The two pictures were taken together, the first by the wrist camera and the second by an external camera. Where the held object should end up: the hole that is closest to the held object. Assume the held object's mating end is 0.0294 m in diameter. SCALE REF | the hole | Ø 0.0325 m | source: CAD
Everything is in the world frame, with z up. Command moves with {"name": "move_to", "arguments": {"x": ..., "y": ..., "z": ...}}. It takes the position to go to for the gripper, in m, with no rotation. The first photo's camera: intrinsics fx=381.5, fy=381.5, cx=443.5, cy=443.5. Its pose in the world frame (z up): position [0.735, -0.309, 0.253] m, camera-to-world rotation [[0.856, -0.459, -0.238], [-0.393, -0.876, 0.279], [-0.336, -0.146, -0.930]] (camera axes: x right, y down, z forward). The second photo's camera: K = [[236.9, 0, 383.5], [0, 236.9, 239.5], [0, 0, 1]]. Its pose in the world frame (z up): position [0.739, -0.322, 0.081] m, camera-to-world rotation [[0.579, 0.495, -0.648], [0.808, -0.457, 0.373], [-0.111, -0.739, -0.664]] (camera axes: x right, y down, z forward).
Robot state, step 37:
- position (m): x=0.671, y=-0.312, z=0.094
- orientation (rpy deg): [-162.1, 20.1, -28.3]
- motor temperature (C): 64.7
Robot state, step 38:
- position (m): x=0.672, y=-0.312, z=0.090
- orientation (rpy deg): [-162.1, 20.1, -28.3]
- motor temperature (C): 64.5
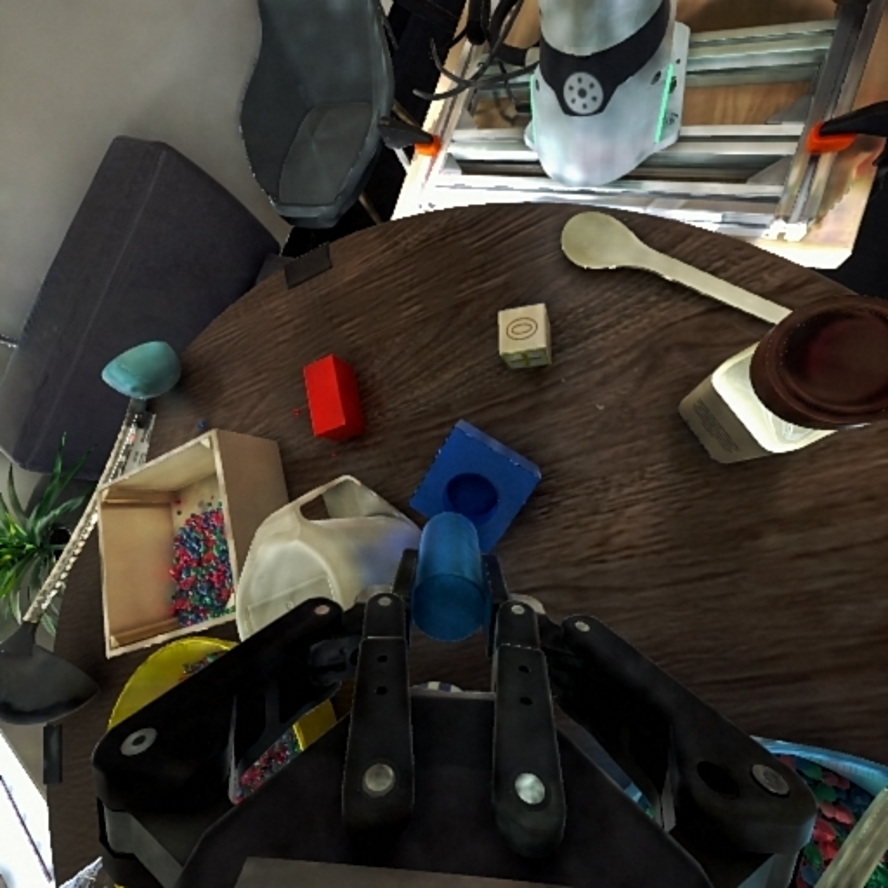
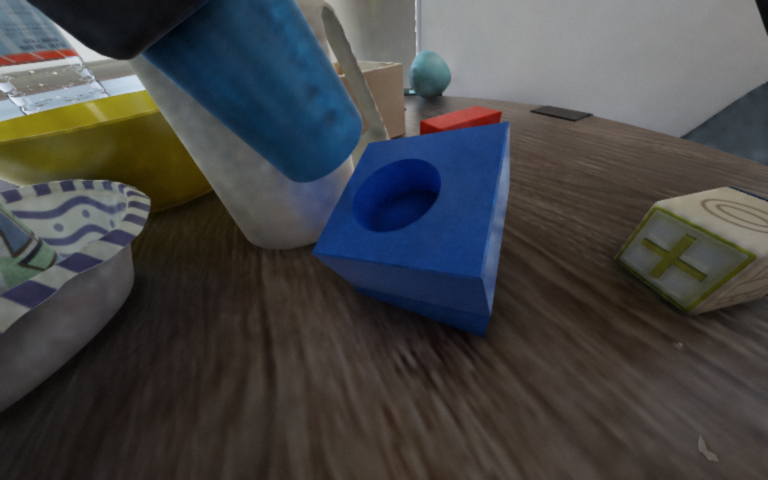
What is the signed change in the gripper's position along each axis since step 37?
x=0.001, y=0.000, z=-0.004
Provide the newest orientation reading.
[-162.1, 20.1, -28.3]
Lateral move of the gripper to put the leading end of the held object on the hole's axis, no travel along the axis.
{"name": "move_to", "arguments": {"x": 0.686, "y": -0.305, "z": 0.093}}
